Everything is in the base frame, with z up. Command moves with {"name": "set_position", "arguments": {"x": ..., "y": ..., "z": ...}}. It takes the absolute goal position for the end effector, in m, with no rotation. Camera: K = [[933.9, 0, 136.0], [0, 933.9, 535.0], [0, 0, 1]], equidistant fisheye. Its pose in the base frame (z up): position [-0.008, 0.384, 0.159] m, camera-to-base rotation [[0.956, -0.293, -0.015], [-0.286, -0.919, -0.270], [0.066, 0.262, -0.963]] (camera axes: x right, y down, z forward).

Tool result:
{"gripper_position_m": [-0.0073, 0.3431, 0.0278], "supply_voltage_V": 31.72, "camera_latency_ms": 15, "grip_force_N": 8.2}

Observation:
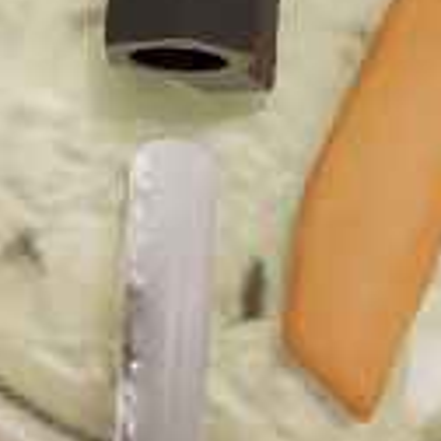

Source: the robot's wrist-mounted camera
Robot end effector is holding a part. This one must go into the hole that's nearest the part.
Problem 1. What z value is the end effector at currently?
0.0278 m
